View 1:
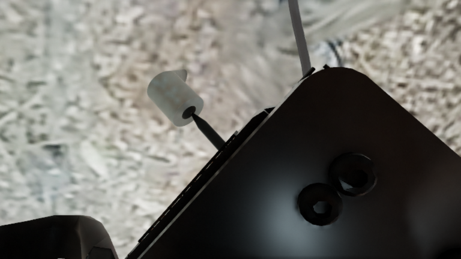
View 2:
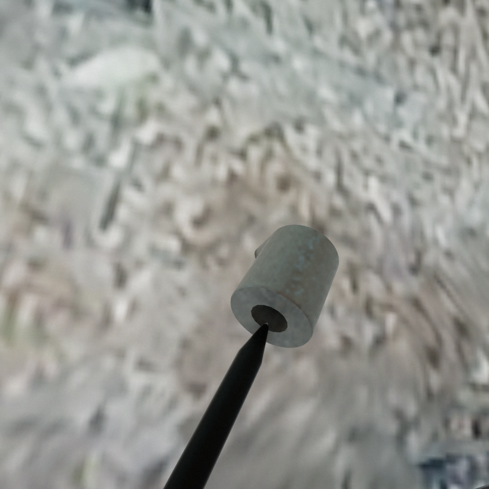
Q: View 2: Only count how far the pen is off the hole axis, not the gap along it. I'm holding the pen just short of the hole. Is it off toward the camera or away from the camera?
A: It's off away from the camera.

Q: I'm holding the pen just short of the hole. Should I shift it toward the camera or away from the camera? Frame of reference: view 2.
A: I should shift it toward the camera.

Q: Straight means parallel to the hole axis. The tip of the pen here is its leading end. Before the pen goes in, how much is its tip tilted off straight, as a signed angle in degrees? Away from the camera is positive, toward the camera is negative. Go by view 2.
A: +4°

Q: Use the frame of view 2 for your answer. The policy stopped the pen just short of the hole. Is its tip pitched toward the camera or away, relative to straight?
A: Its tip is pitched away from the camera.

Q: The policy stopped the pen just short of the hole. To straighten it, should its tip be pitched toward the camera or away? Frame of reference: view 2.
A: Its tip should be pitched toward the camera.
